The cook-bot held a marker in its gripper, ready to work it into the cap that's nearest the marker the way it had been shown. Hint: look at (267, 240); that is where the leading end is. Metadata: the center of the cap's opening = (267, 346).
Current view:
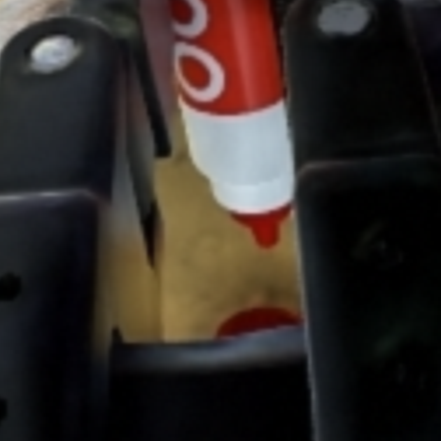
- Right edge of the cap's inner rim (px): (314, 347)
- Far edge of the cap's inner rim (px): (267, 312)
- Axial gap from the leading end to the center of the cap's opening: 19.2 mm
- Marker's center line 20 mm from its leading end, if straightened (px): (266, 119)
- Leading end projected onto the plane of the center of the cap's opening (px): (268, 347)

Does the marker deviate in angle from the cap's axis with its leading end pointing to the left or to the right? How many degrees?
Right, 7°
